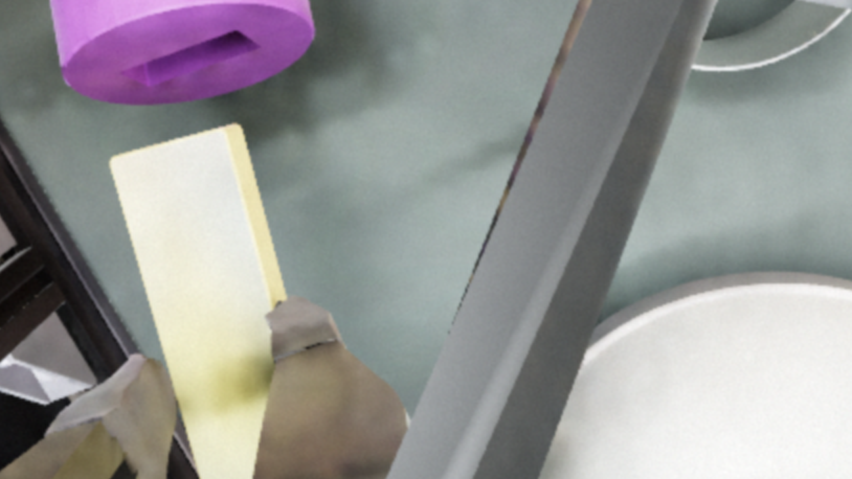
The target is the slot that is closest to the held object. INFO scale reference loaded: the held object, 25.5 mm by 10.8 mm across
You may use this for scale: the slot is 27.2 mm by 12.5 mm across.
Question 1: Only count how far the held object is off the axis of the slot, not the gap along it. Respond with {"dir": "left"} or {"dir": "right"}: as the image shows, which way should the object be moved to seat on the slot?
{"dir": "right"}

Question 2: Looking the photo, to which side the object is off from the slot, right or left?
Left

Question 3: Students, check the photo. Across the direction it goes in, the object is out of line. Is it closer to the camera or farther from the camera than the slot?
Closer

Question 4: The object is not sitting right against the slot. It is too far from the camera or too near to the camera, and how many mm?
Too near to the camera, by 2.0 mm.

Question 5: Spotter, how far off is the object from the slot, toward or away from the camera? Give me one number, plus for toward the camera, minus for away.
+2.0 mm

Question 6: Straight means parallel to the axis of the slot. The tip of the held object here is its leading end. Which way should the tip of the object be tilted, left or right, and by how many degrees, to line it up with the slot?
Right, 5 degrees

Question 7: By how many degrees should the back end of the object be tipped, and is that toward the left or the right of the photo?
5°, toward the left.

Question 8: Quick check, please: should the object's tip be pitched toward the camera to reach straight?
No
